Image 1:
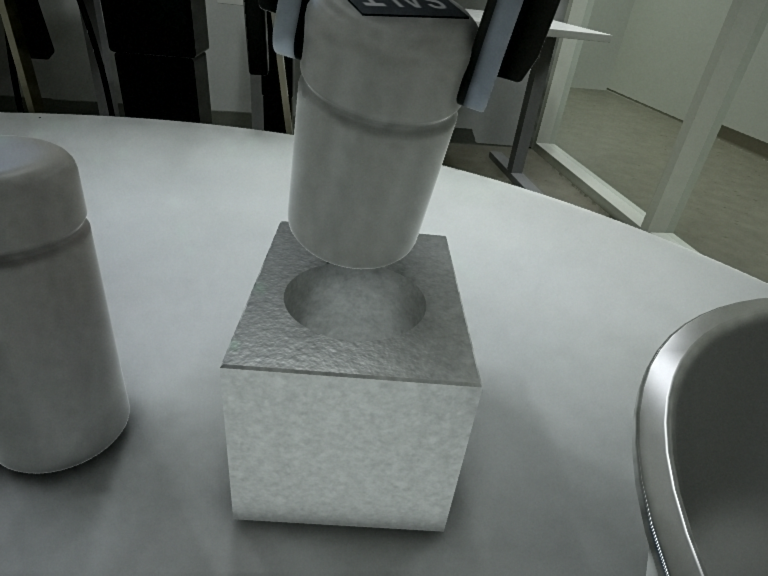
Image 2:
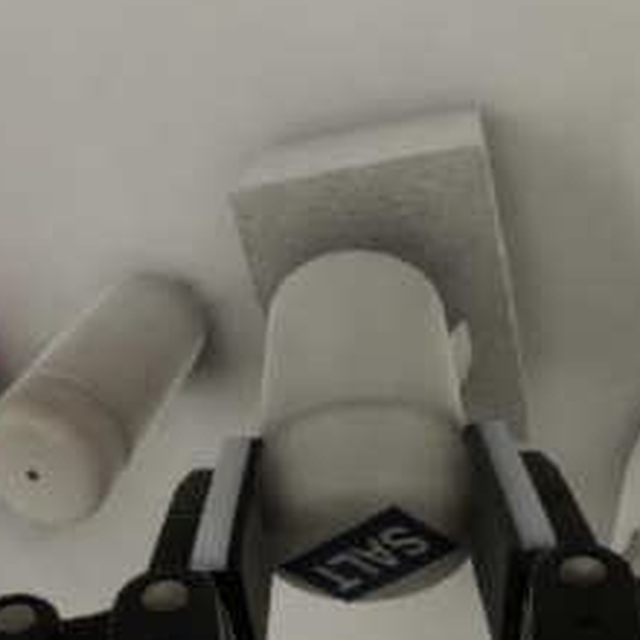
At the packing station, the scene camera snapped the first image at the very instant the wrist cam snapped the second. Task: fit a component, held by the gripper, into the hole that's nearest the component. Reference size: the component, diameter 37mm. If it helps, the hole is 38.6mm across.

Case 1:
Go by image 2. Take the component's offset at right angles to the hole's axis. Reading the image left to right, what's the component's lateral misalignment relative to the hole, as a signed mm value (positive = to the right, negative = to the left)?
-9.1 mm
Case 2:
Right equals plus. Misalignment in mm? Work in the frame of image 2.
-9.1 mm
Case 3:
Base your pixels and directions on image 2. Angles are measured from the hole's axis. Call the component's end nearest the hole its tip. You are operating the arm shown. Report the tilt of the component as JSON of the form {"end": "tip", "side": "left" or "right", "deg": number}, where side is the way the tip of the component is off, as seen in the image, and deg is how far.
{"end": "tip", "side": "left", "deg": 12}
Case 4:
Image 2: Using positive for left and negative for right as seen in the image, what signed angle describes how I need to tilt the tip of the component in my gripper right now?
-12°
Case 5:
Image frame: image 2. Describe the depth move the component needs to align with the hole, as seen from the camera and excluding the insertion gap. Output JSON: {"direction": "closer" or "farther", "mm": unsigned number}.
{"direction": "farther", "mm": 13.6}
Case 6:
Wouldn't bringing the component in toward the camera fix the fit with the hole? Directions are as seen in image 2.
No
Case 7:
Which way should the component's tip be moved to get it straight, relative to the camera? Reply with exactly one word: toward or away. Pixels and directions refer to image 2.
away
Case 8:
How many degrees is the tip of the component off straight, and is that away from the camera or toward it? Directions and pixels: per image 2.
11°, toward the camera
